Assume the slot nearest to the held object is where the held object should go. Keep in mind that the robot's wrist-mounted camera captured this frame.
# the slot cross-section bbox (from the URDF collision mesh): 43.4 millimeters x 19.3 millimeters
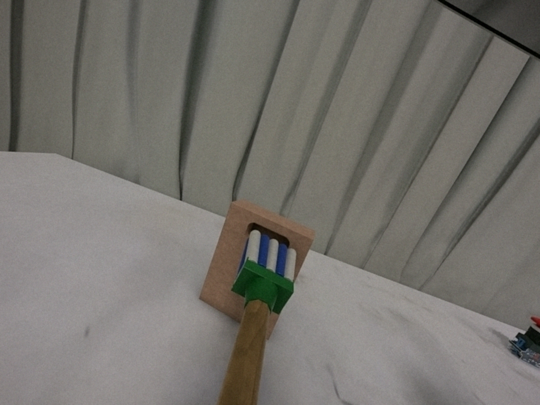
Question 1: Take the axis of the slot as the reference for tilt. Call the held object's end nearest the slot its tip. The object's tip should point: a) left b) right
b
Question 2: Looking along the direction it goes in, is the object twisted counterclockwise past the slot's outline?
No.
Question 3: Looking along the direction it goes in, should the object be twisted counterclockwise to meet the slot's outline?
Yes.
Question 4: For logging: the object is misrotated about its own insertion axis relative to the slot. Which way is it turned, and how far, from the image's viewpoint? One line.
clockwise 7 degrees
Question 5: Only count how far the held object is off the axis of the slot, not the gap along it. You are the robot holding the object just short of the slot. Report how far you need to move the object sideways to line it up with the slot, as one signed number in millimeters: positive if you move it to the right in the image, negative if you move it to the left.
-9.9 mm
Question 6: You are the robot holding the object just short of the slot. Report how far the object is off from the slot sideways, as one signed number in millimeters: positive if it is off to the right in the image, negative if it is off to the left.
+9.9 mm
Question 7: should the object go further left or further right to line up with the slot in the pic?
further left
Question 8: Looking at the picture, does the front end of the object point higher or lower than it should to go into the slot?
higher
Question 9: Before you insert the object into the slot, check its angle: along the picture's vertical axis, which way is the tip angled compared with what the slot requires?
Up
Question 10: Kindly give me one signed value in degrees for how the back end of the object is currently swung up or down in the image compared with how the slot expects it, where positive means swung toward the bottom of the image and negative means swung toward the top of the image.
+9°
